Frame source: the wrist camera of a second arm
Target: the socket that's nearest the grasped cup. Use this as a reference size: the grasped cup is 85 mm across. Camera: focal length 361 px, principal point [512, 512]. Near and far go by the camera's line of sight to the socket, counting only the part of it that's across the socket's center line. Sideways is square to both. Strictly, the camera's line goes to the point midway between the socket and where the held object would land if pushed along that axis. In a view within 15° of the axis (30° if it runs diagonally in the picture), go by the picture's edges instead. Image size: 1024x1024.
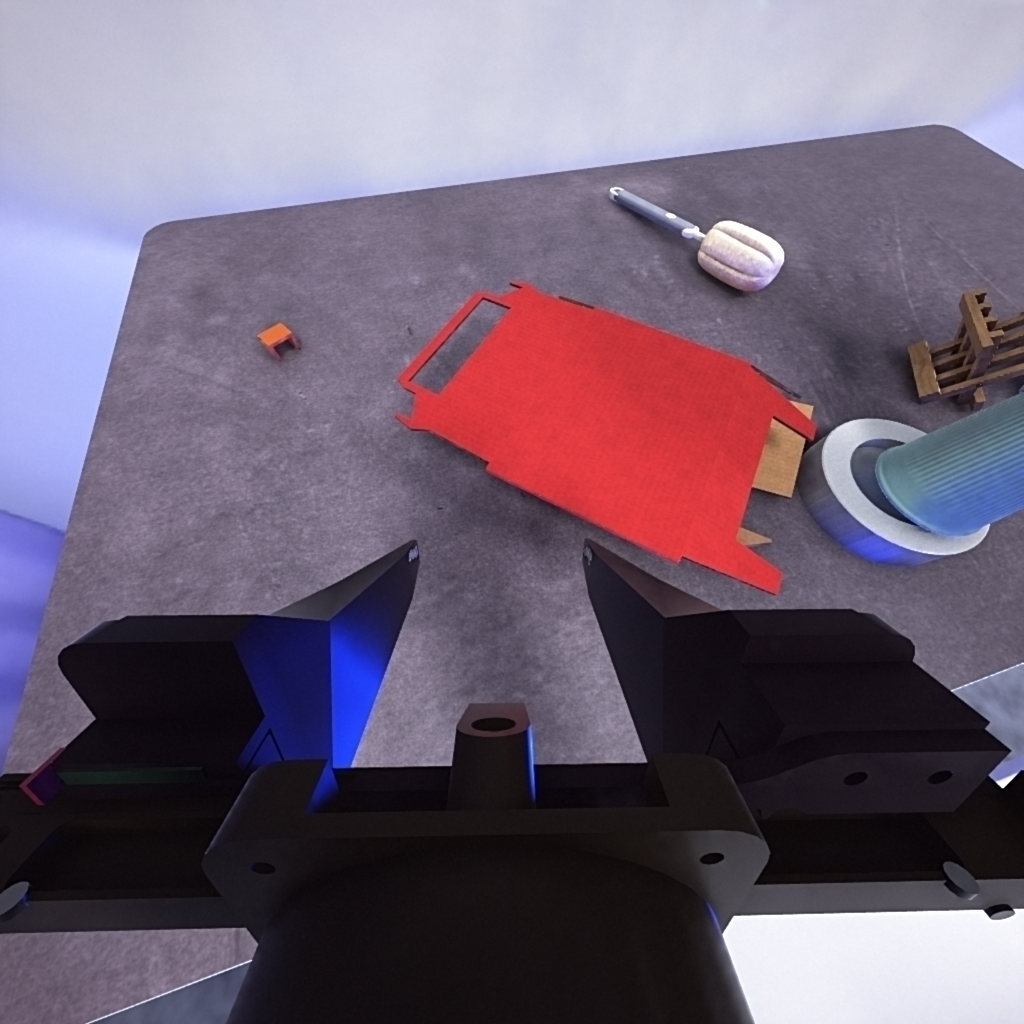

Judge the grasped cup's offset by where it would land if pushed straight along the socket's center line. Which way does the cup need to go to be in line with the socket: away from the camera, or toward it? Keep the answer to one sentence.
It needs to go toward the camera.

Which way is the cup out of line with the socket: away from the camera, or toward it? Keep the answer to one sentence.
It is out of line away from the camera.

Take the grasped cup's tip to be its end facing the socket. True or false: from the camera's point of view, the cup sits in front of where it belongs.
False

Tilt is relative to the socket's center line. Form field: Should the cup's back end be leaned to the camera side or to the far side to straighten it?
The back end should be leaned 4° to the camera side.

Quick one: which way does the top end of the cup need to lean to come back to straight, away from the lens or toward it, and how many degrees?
Toward the lens, 4°

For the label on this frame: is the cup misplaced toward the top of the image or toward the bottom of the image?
Bottom

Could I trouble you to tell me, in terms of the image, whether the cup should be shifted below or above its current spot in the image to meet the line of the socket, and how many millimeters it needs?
Above, 14.5 mm
